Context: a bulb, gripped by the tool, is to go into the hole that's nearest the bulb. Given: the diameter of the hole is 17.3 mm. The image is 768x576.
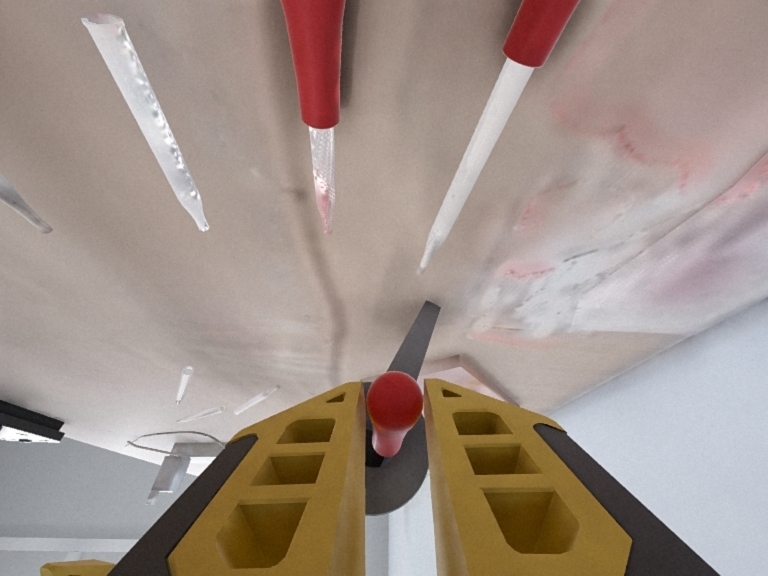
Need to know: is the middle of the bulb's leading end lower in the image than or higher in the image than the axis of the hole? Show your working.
Leading end at (386, 441), hole at (374, 440)
Gap along the axis ≈ 5.0 mm
Pushed straight in, it lands at (384, 443)
Its miss has a component of 3.5 px down in the image
Scale that way ≈ 3.02 px/mm
Offset = 3.5 / 3.02 = 1.2 mm
Answer: lower
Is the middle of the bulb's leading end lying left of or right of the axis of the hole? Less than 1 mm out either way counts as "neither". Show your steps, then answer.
Leading end at (386, 441), hole at (374, 440)
Gap along the axis ≈ 5.0 mm
Pushed straight in, it lands at (384, 443)
Its miss has a component of 10.0 px right
Scale that way ≈ 2.67 px/mm
Offset = 10.0 / 2.67 = 3.7 mm
Answer: right
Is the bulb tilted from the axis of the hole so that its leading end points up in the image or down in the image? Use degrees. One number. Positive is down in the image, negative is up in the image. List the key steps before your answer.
Leading end at (386, 441)
30 mm back along its center line: (393, 405)
If it were straight, that would be at (407, 419)
The difference has a component of 14.1 px up in the image
At about 3.76 px/mm, that's 14.1 / 3.76 = 3.8 mm
Its tail end leans asin(3.8 / 30) = 7° that way, so its leading end points down in the image
Answer: +7
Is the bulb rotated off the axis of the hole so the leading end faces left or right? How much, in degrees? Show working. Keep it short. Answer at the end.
Leading end at (386, 441)
30 mm back along its center line: (393, 405)
If it were straight, that would be at (407, 419)
The difference has a component of 12.9 px left
At about 3.49 px/mm, that's 12.9 / 3.49 = 3.7 mm
Its tail end leans asin(3.7 / 30) = 7° that way, so its leading end points right
Answer: right, 7 deg
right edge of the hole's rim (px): (397, 440)
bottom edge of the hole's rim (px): (373, 467)
